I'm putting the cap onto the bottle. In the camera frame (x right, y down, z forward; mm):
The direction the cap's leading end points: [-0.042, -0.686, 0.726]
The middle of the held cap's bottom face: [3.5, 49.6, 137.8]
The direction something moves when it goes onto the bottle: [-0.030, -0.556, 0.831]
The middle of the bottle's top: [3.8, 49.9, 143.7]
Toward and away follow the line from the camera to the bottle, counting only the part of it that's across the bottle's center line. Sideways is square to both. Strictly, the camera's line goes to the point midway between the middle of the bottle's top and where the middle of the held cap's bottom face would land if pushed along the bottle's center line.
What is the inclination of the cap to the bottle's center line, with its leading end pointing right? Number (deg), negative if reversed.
0
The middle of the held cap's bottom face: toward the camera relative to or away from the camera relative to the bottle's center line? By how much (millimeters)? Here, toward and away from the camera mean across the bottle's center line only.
Toward, 3.5 mm
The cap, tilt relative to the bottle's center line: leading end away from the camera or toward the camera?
Toward
